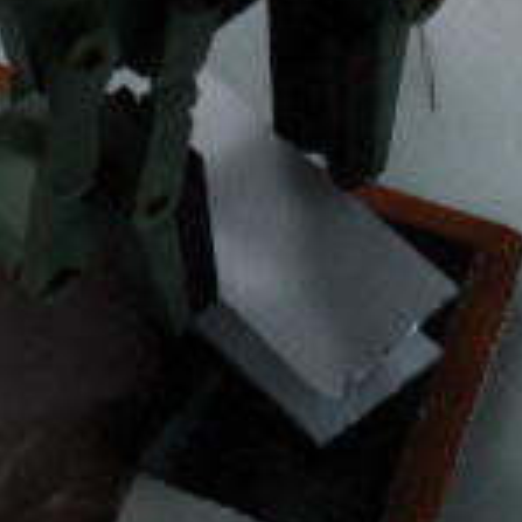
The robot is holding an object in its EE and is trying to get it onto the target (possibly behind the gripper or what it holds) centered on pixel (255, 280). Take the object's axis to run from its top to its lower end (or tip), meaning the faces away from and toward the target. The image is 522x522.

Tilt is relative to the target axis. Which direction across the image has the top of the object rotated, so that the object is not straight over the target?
Left

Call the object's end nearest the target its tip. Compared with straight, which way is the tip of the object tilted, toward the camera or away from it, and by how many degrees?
Away from the camera, 11.7°

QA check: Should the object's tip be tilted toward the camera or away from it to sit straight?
The tip should be tilted 11.7° toward the camera.

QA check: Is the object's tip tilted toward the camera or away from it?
The tip is tilted 11.7° away from the camera.
